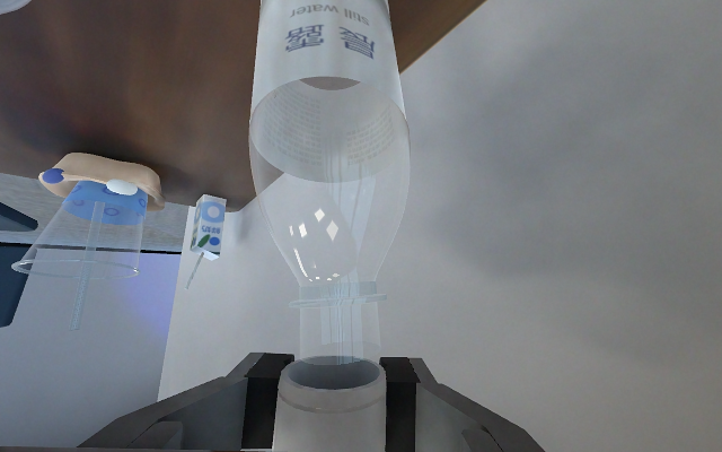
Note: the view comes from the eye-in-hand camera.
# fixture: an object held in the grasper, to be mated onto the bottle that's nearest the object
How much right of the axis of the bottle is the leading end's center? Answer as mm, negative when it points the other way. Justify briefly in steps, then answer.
Leading end at [334, 369], bottle at [339, 303]
Gap along the axis ≈ 18.3 mm
Pushed straight on, it lands at [332, 305]
Its miss has a component of 6.9 px left
Scale that way ≈ 3.0 px/mm
Offset = 6.9 / 3.0 = 2.3 mm
So: -2.3
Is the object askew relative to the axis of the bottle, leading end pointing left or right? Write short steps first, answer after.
Leading end at [334, 369]
10 mm back along its center line: [332, 409]
If it were straight, that would be at [335, 409]
The difference has a component of 3.7 px left
At about 3.52 px/mm, that's 3.7 / 3.52 = 1.1 mm
Its rear end leans asin(1.1 / 10) = 6° that way, so its leading end points right
So: right
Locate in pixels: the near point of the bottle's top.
[340, 307]
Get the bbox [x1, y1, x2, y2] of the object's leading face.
[280, 354, 386, 393]
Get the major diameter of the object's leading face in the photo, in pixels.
106
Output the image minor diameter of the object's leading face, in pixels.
39
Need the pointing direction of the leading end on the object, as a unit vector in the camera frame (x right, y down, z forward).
[0.03, -0.96, 0.29]
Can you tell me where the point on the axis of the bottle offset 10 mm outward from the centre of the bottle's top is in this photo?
[340, 335]
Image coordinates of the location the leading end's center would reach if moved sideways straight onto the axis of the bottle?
[341, 364]
